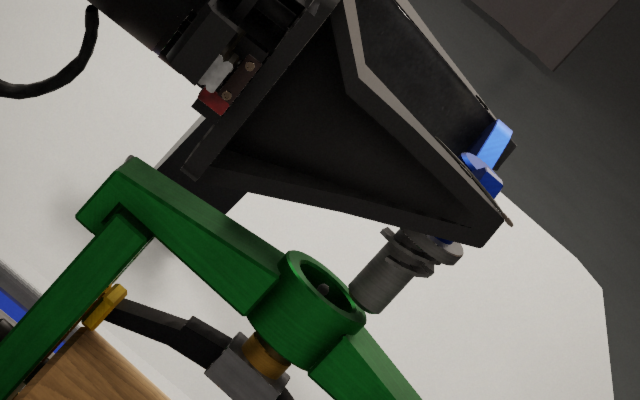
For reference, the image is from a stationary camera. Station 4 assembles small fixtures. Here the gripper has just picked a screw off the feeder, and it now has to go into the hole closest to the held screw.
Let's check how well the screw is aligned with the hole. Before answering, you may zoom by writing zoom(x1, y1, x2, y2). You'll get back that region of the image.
zoom(240, 180, 450, 390)
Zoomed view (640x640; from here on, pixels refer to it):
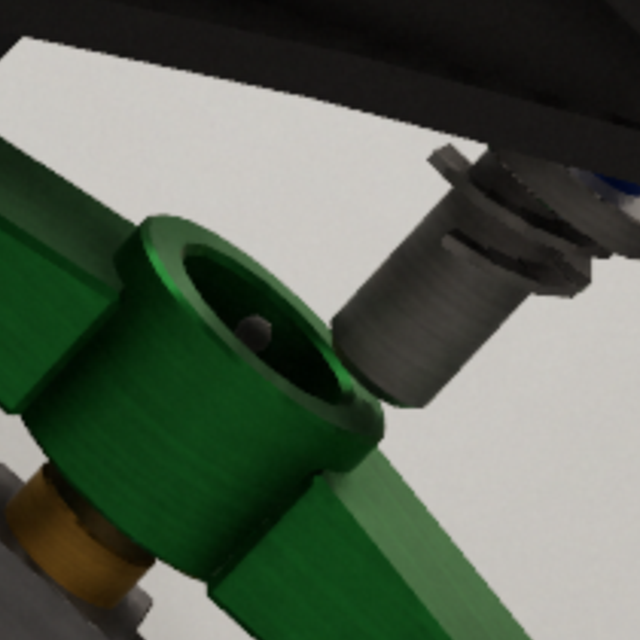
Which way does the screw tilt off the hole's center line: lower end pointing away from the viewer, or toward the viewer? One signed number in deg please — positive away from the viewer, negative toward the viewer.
2
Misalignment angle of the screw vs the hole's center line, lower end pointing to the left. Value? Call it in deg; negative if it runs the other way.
-1
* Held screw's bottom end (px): (369, 373)
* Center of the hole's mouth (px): (267, 324)
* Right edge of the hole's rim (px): (348, 399)
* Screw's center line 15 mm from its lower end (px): (474, 258)
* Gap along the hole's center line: 3 mm
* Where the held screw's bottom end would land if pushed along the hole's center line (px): (348, 395)
